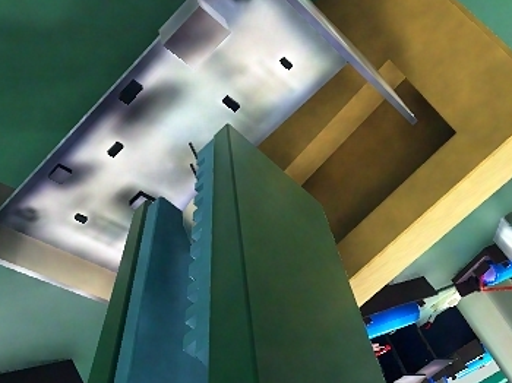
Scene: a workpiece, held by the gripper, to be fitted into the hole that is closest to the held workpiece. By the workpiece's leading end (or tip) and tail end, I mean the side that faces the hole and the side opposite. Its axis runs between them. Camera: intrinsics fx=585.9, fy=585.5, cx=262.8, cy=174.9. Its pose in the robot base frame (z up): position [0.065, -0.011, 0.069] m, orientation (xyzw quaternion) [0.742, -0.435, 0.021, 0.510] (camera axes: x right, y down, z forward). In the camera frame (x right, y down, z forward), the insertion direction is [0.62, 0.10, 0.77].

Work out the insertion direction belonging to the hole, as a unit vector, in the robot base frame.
[0.00, -1.00, 0.00]

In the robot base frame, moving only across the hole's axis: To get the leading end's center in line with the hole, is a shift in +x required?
Yes

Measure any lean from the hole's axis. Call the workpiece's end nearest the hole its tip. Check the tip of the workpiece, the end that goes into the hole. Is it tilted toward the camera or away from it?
Toward the camera

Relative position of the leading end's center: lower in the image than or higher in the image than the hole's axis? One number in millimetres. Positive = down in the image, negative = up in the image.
-1

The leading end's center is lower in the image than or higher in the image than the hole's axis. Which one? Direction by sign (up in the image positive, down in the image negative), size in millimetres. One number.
1

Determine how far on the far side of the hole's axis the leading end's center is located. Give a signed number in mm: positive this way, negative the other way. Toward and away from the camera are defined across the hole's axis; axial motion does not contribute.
3

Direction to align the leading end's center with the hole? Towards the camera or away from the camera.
Towards

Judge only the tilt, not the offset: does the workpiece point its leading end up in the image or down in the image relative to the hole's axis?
Down

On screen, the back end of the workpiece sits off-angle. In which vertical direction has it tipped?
Up

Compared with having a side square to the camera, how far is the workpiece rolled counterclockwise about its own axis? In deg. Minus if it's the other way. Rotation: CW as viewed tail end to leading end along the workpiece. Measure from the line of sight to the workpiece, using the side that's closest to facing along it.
-25

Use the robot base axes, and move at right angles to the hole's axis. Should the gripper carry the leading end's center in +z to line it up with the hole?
Yes

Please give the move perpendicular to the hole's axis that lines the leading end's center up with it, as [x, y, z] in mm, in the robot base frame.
[1.6, 0.0, 3.2]
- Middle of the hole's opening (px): (306, 209)
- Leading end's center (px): (270, 200)
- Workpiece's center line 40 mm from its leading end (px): (121, 105)
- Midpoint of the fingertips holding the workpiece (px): (228, 210)
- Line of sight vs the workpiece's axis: 51°
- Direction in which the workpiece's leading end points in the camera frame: [0.66, 0.44, 0.61]
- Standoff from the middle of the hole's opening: 9 mm
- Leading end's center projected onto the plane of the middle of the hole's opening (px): (294, 203)
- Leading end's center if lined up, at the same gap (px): (282, 207)
